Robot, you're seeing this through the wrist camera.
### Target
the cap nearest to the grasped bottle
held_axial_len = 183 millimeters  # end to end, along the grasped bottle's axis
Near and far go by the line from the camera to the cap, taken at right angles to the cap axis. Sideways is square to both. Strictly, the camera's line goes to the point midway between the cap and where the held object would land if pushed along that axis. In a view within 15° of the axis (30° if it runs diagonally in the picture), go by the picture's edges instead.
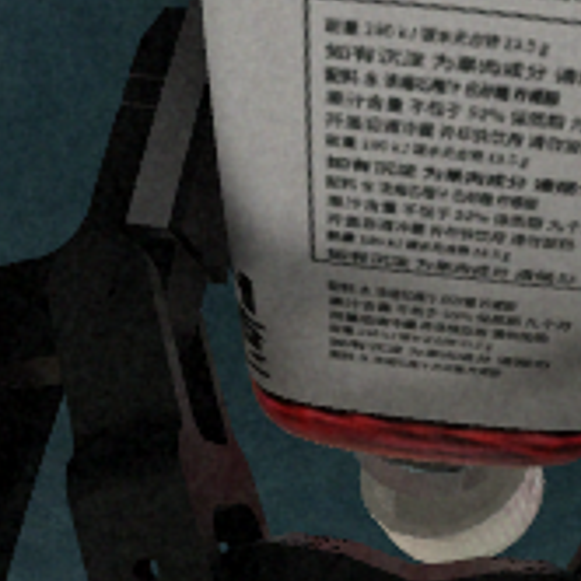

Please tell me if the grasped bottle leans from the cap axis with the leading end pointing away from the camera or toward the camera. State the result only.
Away
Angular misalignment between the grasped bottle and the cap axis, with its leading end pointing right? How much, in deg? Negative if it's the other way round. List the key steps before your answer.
Leading end at (427, 431)
50 mm back along its center line: (449, 267)
If it were straight, that would be at (335, 266)
The difference has a component of 97.0 px right
At about 5.9 px/mm, that's 97.0 / 5.9 = 16.4 mm
Its tail end leans asin(16.4 / 50) = 19° that way, so its leading end points left
Answer: -19
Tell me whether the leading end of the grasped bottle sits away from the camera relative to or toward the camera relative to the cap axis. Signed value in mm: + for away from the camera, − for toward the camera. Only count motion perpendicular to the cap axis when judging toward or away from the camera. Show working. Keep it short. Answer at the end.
Leading end at (427, 431), cap at (443, 459)
Gap along the axis ≈ 10.5 mm
Pushed straight in, it lands at (442, 457)
Its miss has a component of 2.4 px away from the camera
Scale that way ≈ 3.49 px/mm
Offset = 2.4 / 3.49 = 0.7 mm
Answer: 0.7
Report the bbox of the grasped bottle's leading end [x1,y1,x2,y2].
[350, 371, 504, 498]
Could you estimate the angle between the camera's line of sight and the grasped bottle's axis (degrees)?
33 deg
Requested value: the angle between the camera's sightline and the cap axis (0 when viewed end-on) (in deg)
38 deg
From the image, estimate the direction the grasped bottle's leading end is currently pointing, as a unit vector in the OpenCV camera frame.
[-0.06, 0.78, 0.63]
